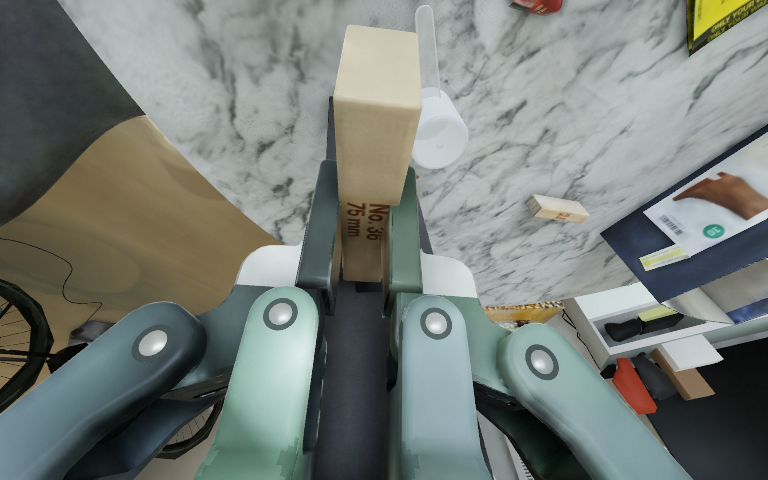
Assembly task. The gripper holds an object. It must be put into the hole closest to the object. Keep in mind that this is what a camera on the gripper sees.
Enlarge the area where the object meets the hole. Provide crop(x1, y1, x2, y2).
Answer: crop(170, 0, 600, 430)
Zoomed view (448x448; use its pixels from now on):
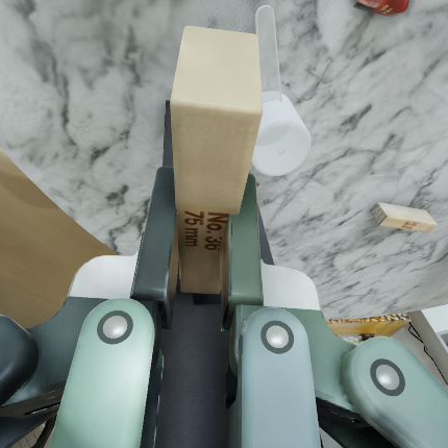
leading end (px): (202, 264)
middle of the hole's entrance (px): (214, 273)
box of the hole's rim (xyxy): [190, 247, 241, 305]
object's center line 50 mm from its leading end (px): (210, 168)
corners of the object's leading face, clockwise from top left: (186, 236), (221, 239), (219, 295), (180, 292)
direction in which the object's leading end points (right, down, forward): [-0.10, 0.51, 0.85]
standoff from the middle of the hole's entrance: 6.1 mm
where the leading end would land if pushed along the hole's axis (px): (201, 273)
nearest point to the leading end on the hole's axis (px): (215, 264)
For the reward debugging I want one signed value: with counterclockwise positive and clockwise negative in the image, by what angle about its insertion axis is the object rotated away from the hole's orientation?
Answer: -6.2°
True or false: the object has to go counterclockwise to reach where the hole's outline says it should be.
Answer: True.
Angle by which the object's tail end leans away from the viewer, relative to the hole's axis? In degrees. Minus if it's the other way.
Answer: -9.7
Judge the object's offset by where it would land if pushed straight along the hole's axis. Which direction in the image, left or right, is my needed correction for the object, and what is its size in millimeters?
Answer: Right, 5.2 mm
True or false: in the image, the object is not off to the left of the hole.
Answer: False
